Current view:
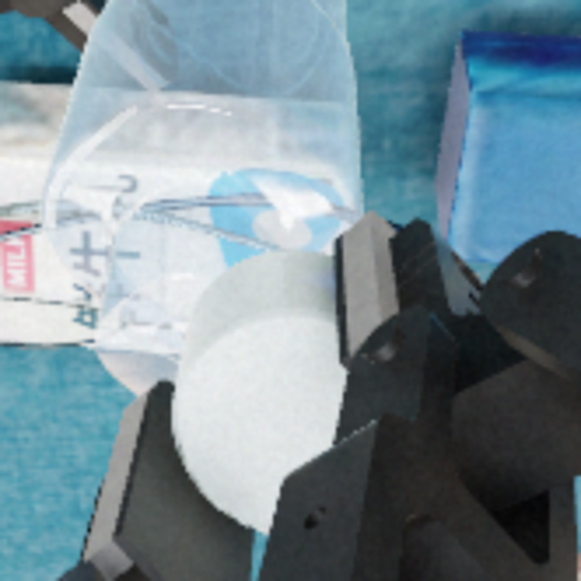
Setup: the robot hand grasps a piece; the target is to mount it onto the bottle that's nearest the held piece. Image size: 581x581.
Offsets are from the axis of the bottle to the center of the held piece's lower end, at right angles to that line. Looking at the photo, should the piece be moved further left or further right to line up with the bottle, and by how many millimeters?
Further left, 17.0 mm
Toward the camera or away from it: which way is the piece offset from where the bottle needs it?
Toward
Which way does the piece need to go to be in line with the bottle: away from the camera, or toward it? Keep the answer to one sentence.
It needs to go away from the camera.
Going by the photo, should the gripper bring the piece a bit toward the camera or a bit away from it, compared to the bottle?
A bit away from the camera, 5.6 mm.
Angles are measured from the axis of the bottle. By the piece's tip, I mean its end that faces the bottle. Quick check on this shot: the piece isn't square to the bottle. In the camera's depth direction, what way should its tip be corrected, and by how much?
Toward the camera, 13°
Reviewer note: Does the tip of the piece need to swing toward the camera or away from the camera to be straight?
The tip needs to swing 13° toward the camera.
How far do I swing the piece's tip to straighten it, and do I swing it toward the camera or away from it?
13°, toward the camera
